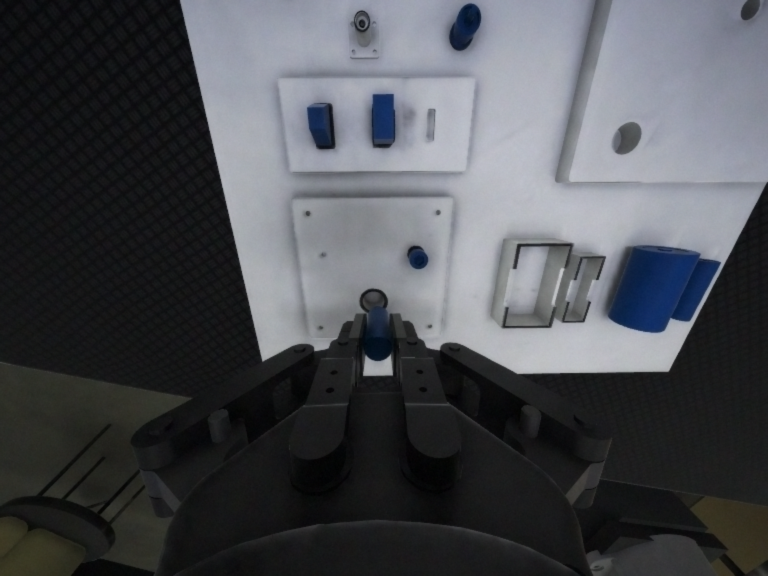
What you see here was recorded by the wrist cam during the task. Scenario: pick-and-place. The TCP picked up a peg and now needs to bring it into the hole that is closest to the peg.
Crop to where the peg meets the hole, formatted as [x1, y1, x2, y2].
[320, 280, 420, 380]
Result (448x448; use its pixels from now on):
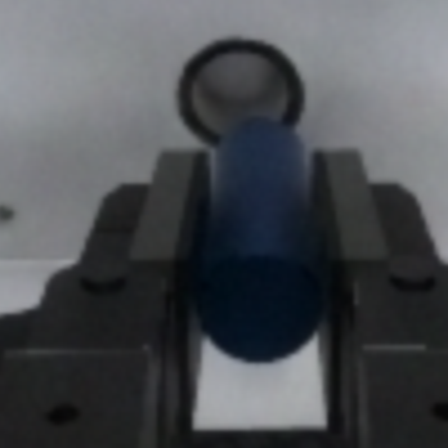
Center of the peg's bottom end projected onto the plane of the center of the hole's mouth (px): (261, 124)

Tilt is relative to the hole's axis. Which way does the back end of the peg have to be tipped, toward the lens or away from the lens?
Away from the lens
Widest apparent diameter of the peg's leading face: 94 px
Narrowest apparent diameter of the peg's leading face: 87 px
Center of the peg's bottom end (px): (261, 161)

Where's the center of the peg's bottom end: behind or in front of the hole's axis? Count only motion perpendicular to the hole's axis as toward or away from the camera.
Behind

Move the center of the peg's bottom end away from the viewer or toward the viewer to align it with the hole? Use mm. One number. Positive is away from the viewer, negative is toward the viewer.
-5.3
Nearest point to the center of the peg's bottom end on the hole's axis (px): (237, 131)
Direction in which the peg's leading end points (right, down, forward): [-0.02, -0.26, 0.97]
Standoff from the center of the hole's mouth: 13.8 mm
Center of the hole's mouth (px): (240, 97)
